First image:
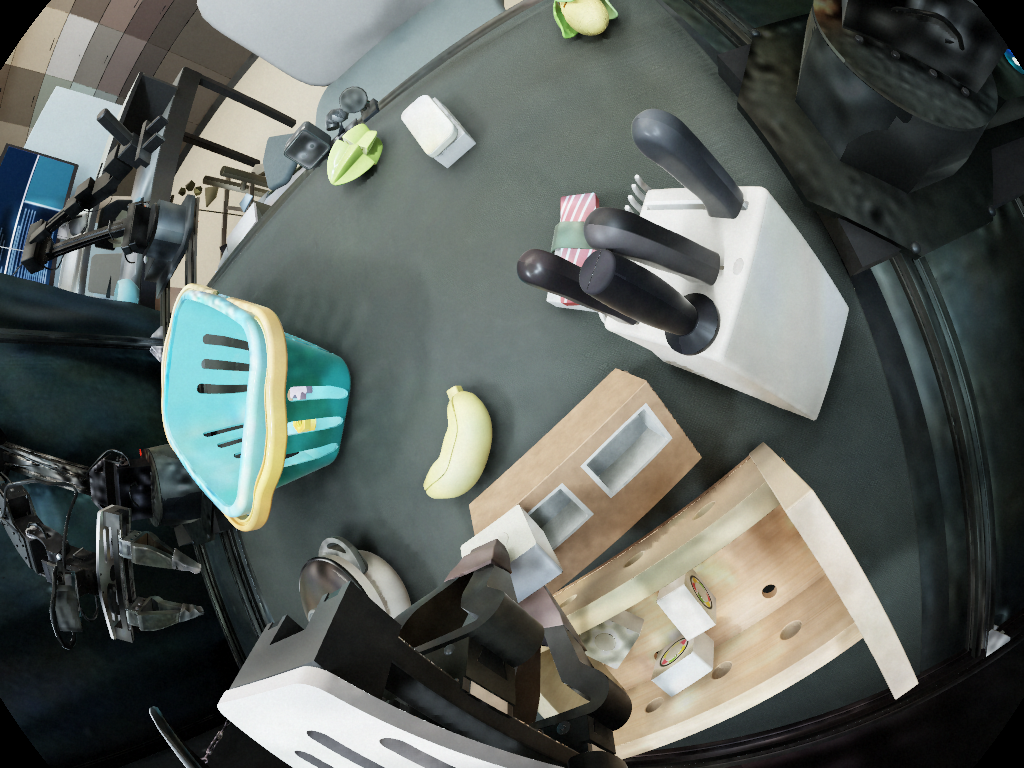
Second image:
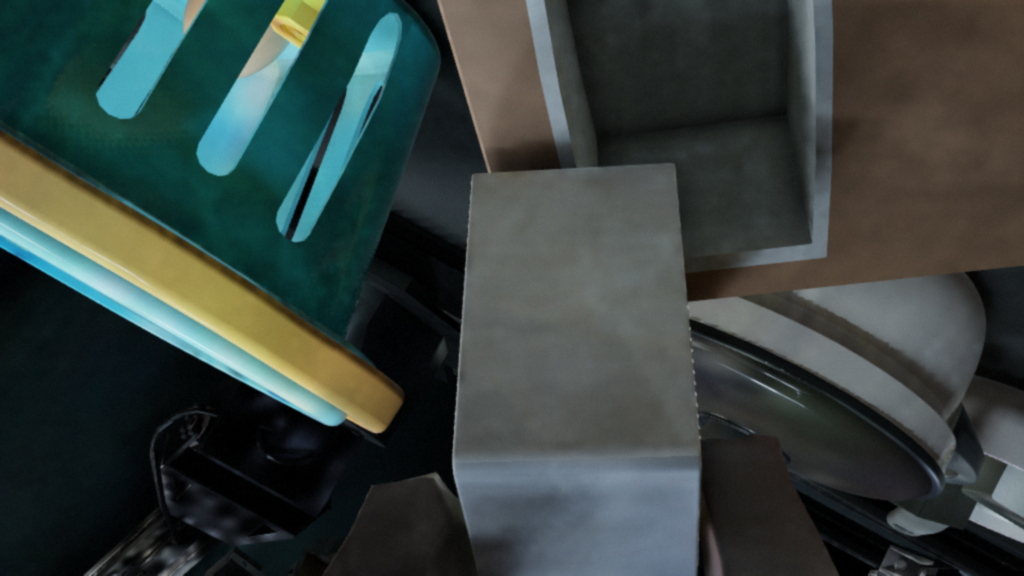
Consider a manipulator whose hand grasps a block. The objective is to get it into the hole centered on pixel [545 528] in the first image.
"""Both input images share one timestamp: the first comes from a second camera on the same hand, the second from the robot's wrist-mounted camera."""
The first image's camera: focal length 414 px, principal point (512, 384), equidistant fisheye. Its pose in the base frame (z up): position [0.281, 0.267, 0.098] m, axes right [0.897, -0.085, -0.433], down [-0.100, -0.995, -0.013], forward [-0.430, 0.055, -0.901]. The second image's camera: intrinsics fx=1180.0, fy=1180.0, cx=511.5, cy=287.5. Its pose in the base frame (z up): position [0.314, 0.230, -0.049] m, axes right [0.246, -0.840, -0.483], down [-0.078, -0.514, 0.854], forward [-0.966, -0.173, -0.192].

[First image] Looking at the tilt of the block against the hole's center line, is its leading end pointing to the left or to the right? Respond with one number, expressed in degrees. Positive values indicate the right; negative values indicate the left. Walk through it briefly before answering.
Leading end at (501, 538)
30 mm back along its center line: (512, 573)
If it were straight, that would be at (512, 573)
The difference has a component of 0.4 px to the right
At about 2.24 px/mm, that's 0.4 / 2.24 = 0.2 mm
Its back end leans asin(0.2 / 30) = 0° that way
Final answer: 0
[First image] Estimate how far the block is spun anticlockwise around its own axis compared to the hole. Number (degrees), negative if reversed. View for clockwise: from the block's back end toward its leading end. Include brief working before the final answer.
Across its leading end, its midline runs from (473, 558) to (531, 517)
Matched to the hole, that would run from (475, 560) to (528, 515)
So it's rolled about 5° clockwise
Final answer: -5
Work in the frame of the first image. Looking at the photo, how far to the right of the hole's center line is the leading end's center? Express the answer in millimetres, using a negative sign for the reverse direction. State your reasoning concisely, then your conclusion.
Leading end at (501, 538), hole at (545, 528)
Gap along the axis ≈ 2.7 mm
Pushed straight in, it lands at (501, 535)
Its miss has a component of 44.2 px to the left
Scale that way ≈ 1.93 px/mm
Offset = 44.2 / 1.93 = 22.9 mm
Final answer: -22.9
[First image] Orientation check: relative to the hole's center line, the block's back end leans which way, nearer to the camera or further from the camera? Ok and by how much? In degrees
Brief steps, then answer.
If it were straight, the block would be seen about 34° from end-on
It's seen about 34° from end-on
Its back end leans 34 - 34 = 0°
Final answer: 0°
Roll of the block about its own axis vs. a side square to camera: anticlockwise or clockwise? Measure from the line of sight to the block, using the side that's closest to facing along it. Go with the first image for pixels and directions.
anticlockwise
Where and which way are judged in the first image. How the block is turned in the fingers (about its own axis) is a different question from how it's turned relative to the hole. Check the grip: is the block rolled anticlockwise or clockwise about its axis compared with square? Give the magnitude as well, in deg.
anticlockwise, 1°
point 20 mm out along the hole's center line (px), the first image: (556, 549)
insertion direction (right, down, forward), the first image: [-0.18, -0.20, 0.96]
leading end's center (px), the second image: (582, 277)
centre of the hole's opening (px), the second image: (691, 128)
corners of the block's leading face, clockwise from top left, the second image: (471, 166), (674, 155), (673, 369), (508, 375)
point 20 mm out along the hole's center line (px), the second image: (708, 272)
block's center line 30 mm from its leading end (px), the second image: (585, 503)
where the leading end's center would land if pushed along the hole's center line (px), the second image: (581, 260)
